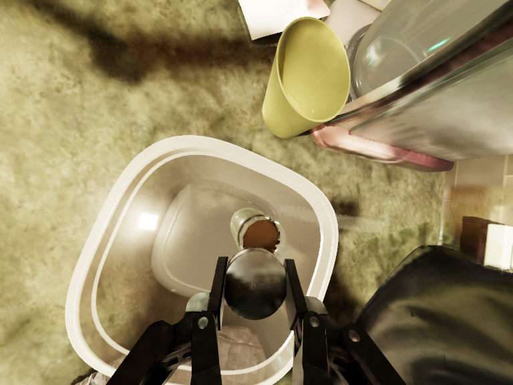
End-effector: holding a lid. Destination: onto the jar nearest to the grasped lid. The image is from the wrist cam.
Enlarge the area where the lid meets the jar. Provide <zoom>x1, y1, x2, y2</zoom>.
<zoom>160, 205, 340, 385</zoom>
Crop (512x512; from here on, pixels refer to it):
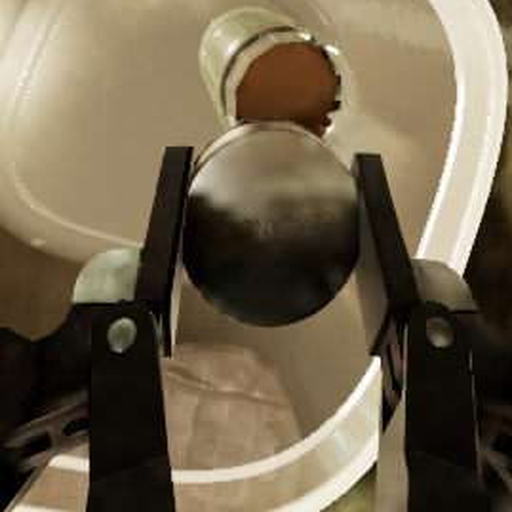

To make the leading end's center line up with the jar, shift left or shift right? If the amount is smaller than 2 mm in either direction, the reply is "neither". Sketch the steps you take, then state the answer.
Leading end at x=267, y=207, jar at x=296, y=102
Gap along the axis ≈ 7.6 mm
Pushed straight on, it lands at x=261, y=194
Its miss has a component of 34.6 px left
Scale that way ≈ 3.54 px/mm
Offset = 34.6 / 3.54 = 9.8 mm
Final answer: Right

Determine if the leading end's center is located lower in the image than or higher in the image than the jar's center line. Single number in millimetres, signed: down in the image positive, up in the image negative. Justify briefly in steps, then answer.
Leading end at x=267, y=207, jar at x=296, y=102
Gap along the axis ≈ 7.6 mm
Pushed straight on, it lands at x=261, y=194
Its miss has a component of 89.4 px down in the image
Scale that way ≈ 3.63 px/mm
Offset = 89.4 / 3.63 = 24.6 mm
Final answer: +24.6

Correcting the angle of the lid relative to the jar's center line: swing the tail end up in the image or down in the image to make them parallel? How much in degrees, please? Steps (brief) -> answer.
Leading end at x=267, y=207
10 mm back along its center line: x=270, y=219
If it were straight, that would be at x=276, y=226
The difference has a component of 6.9 px up in the image
At about 4.17 px/mm, that's 6.9 / 4.17 = 1.7 mm
Its tail end leans asin(1.7 / 10) = 10° that way, so its leading end points down in the image
Final answer: Down, 10°
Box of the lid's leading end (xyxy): [180, 118, 352, 301]
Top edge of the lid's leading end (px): x=266, y=117
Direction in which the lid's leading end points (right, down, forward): [-0.08, 0.17, 0.98]
